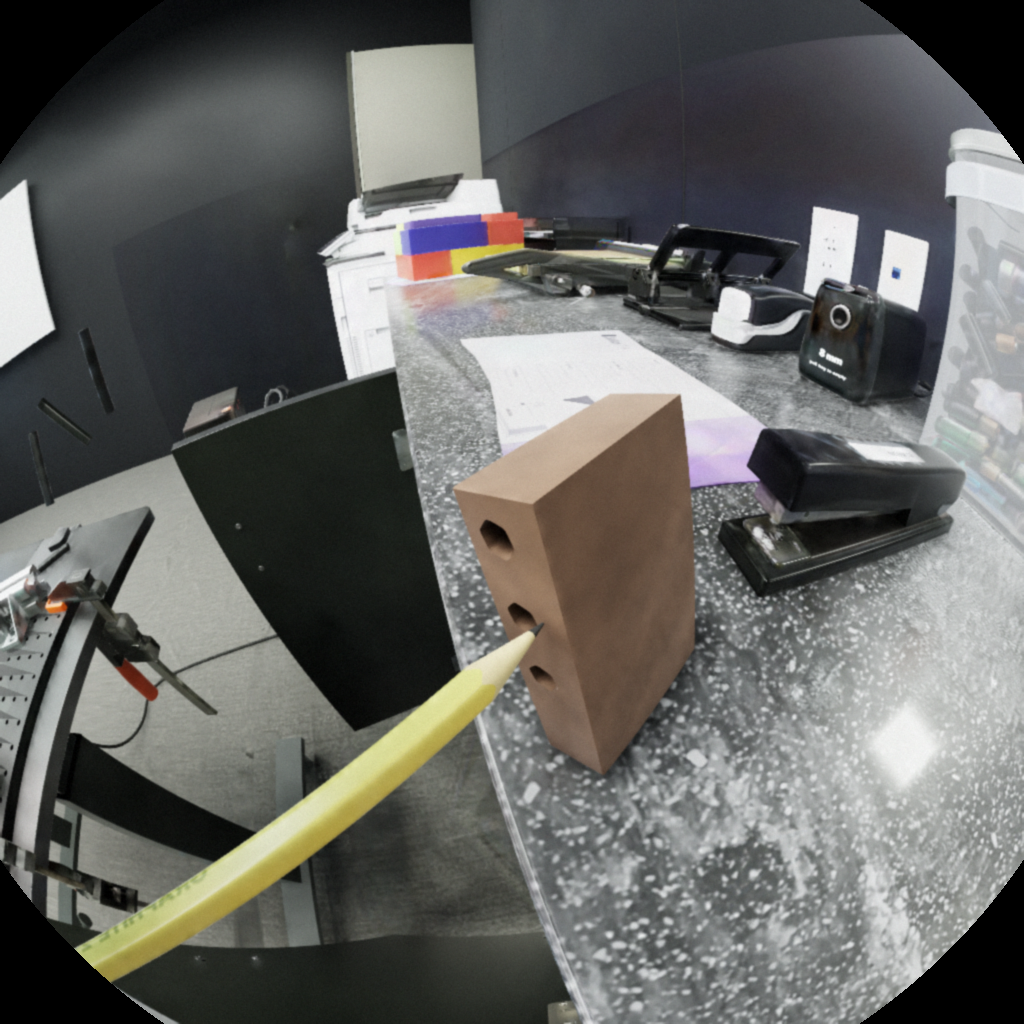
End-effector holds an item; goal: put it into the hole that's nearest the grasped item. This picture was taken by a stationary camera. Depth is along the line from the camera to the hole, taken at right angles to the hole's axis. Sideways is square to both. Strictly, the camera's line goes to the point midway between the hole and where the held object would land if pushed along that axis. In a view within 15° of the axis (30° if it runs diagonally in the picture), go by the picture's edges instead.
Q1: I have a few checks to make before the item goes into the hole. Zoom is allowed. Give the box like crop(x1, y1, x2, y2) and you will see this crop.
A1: crop(420, 570, 620, 770)
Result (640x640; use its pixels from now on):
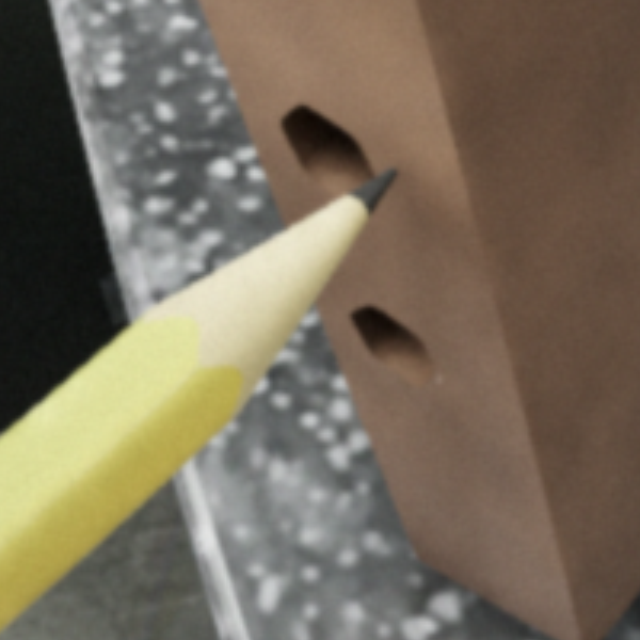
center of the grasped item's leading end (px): (394, 171)
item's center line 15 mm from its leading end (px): (212, 343)
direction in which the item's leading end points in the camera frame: [0.64, -0.44, 0.62]
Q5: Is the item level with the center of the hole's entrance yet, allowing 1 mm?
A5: yes
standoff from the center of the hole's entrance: 0 mm
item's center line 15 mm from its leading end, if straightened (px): (205, 348)
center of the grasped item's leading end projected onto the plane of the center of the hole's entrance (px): (397, 167)
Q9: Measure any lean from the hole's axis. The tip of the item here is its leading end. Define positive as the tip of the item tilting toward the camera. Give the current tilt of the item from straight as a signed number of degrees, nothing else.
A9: -5
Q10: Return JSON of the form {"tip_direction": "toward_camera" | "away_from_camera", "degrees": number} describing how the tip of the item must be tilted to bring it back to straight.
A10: {"tip_direction": "toward_camera", "degrees": 5}
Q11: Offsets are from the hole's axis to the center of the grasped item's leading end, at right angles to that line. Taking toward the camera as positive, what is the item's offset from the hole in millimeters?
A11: 5 mm
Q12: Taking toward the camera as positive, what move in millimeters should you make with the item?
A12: -5 mm
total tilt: 5°
